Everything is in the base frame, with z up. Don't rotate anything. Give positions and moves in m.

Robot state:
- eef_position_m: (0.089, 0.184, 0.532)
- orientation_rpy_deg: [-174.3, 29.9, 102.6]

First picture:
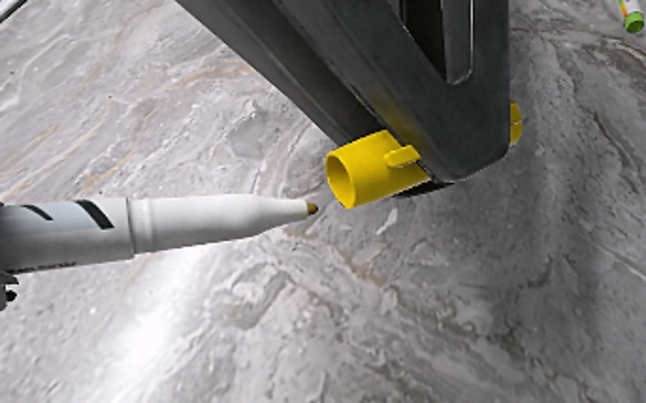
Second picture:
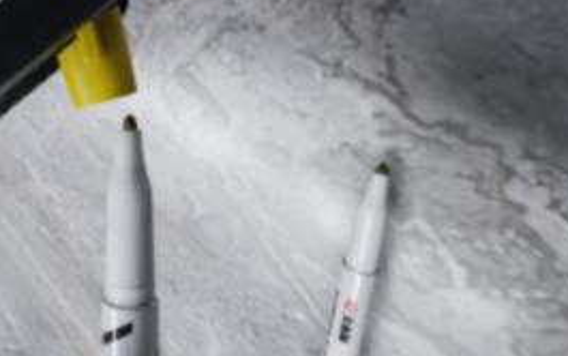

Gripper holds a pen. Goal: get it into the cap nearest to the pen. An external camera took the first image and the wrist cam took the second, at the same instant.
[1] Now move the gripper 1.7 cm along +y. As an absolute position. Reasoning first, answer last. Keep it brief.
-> Now at (0.089, 0.184, 0.532)
Move by (0.000, 0.017, 0.000)
x: 0.089 + 0.000 = 0.089
y: 0.184 + 0.017 = 0.201
z: 0.532 + 0.000 = 0.532
Answer: (0.089, 0.201, 0.532)
